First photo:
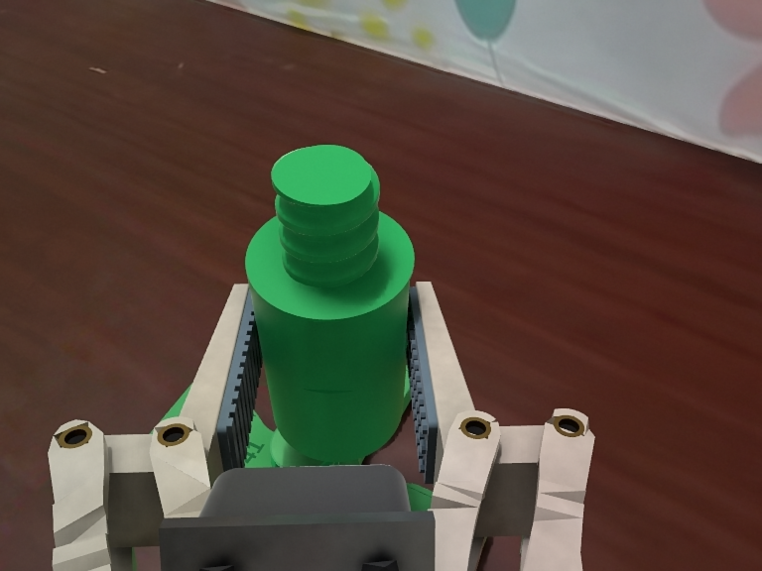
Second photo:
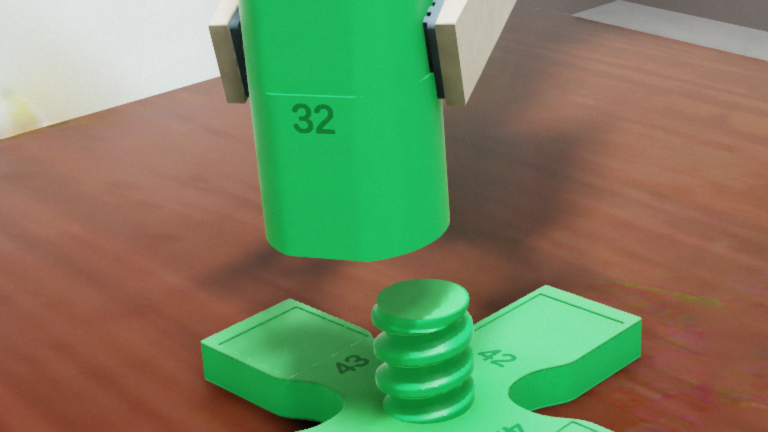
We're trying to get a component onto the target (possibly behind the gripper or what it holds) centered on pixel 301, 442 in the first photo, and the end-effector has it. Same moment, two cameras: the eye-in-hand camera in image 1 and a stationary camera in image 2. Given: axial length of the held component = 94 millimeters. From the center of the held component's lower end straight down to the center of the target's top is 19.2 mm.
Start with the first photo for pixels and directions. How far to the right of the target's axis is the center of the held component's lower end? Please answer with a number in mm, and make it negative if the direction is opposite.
14.0
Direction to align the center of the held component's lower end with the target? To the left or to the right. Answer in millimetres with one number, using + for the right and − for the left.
-14.0
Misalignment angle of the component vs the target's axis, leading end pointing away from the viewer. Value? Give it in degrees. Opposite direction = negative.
0
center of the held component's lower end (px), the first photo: (338, 402)
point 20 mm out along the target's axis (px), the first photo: (295, 410)
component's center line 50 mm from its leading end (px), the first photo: (332, 300)
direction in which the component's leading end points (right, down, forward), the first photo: [-0.02, 0.68, 0.73]
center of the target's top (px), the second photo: (422, 298)
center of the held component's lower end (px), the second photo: (357, 224)
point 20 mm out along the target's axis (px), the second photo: (419, 219)
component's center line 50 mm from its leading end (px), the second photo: (338, 10)
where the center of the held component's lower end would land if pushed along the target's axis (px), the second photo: (362, 300)
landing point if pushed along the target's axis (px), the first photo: (341, 433)
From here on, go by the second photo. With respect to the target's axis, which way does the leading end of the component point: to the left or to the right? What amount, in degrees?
right, 1°
